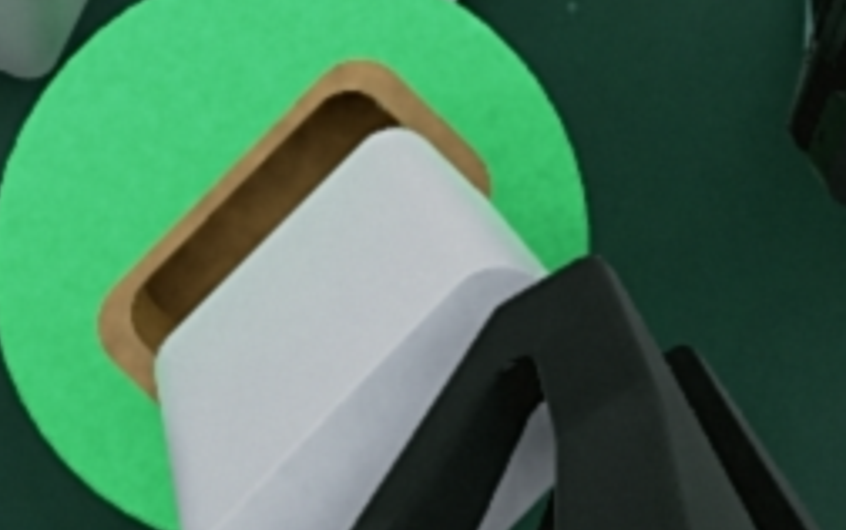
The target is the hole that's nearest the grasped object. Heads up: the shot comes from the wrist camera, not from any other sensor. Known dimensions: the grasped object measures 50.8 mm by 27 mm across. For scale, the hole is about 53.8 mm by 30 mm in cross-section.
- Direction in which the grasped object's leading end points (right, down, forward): [-0.27, -0.18, 0.94]
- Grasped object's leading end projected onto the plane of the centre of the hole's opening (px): [319, 260]
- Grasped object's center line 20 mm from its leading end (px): [359, 358]
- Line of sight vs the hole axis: 10 degrees
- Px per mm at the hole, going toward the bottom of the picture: 6.2
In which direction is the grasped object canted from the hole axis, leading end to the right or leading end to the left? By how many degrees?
7 degrees left
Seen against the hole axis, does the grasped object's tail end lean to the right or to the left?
Right
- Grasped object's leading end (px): [331, 297]
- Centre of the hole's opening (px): [298, 255]
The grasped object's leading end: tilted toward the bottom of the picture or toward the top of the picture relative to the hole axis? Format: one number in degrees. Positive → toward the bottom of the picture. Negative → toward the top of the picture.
-12
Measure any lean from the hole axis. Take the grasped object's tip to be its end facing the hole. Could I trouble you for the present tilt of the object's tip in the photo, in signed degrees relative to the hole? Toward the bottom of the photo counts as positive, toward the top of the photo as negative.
-12°
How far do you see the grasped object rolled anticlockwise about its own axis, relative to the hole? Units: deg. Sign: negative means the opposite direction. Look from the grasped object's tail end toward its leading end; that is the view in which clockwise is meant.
0
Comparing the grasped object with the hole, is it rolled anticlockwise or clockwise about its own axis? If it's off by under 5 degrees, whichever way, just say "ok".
ok
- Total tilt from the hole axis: 14 degrees
